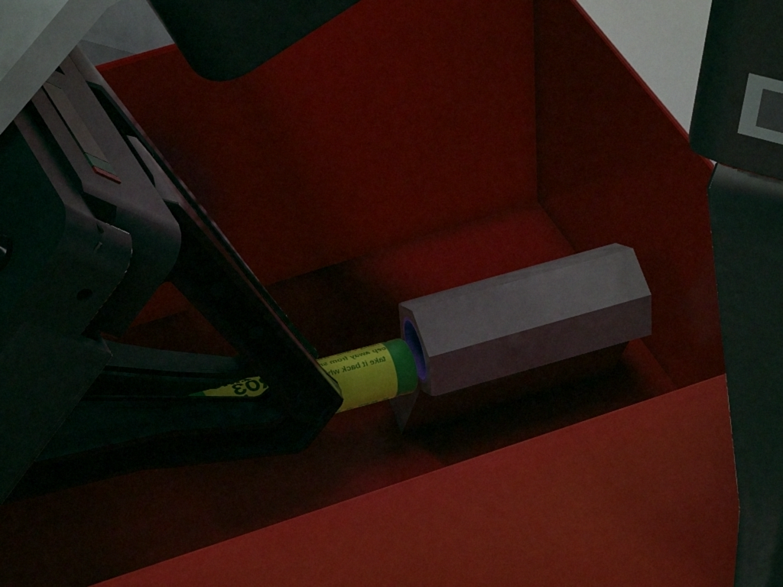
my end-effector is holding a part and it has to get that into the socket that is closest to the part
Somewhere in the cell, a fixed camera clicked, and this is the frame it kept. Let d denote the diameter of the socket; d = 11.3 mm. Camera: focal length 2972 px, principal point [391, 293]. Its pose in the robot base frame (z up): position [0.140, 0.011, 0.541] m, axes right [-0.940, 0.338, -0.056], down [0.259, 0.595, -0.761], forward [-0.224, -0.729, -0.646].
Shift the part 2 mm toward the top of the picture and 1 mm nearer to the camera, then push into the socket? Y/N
No. Tilt the part's tail end 7 degrees further from the camera, pivoting on its leading end. Then make that move, and guide it straight in.

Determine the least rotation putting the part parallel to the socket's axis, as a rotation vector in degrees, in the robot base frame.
[0, 5, -4]

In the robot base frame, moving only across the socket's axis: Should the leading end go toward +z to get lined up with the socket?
Yes

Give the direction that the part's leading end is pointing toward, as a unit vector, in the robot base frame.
[-0.99, -0.08, -0.09]

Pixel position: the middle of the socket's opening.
[415, 349]

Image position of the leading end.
[412, 363]

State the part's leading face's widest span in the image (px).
55

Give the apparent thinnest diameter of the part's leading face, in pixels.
19

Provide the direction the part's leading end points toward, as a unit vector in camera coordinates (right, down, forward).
[0.91, -0.23, 0.34]

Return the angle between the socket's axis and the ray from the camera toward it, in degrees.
77

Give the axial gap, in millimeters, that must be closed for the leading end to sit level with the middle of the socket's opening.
1 mm

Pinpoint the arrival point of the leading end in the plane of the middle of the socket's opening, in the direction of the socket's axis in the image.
[416, 362]

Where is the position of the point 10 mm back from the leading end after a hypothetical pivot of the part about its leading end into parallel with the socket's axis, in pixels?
[361, 377]
